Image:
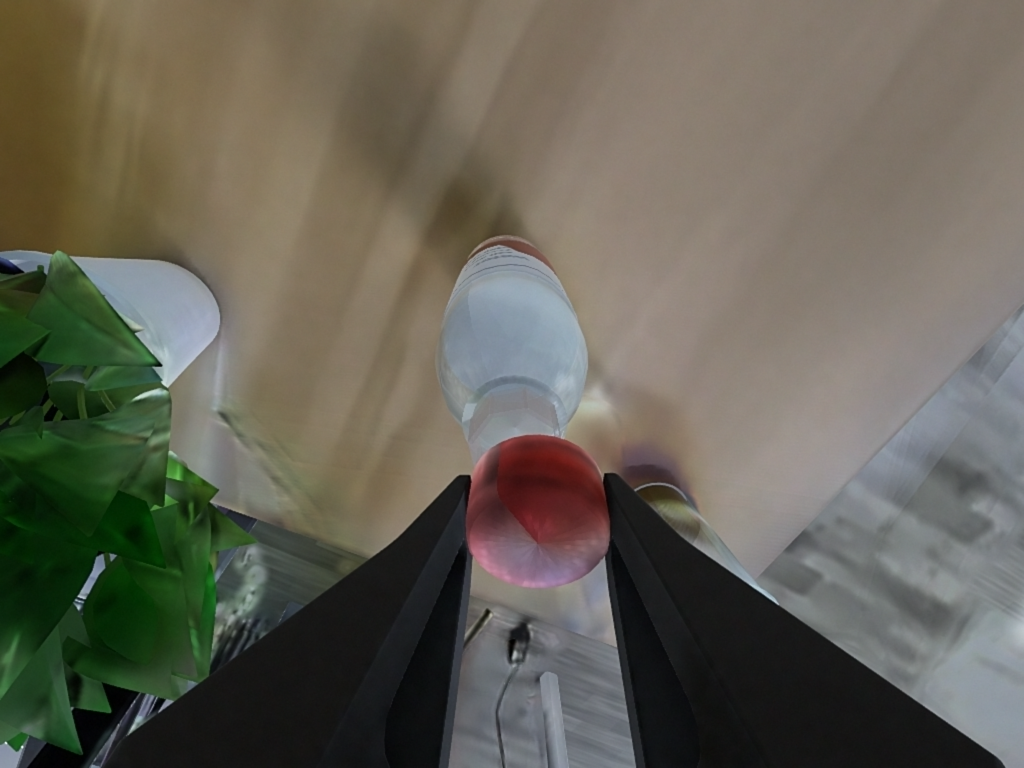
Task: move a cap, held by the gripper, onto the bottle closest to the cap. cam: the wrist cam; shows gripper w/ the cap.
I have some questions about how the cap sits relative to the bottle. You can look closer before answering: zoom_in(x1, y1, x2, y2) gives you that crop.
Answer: zoom_in(390, 350, 640, 600)
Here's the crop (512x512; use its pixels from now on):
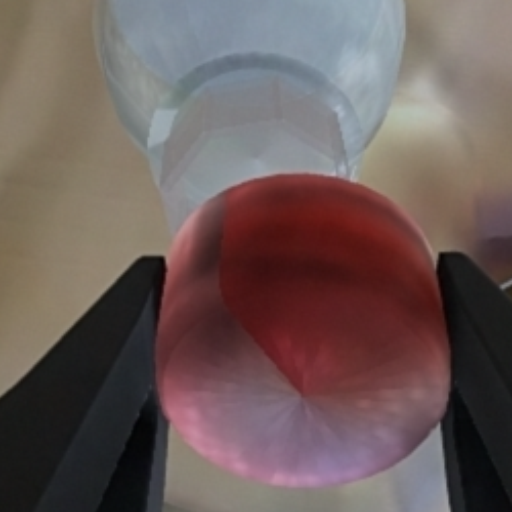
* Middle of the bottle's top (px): [258, 206]
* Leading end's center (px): [301, 282]
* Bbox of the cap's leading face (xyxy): [166, 173, 436, 377]
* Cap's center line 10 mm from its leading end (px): [302, 345]
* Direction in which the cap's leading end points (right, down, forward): [0.03, -0.51, 0.86]
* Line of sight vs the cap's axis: 43 degrees
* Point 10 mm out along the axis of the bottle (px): [260, 249]
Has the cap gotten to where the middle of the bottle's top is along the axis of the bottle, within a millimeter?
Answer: No
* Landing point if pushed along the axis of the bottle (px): [292, 206]
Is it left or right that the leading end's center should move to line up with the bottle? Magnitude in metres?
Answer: 0.0045 m left
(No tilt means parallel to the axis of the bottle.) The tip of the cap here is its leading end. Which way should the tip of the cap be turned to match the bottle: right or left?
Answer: Left
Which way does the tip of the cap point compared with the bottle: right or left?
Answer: Right
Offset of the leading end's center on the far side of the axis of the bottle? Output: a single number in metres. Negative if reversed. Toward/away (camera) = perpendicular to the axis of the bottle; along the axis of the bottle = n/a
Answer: 0.0005
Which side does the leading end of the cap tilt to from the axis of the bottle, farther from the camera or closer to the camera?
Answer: Closer
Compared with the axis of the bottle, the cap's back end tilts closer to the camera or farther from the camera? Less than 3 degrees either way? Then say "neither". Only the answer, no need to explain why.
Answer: Farther
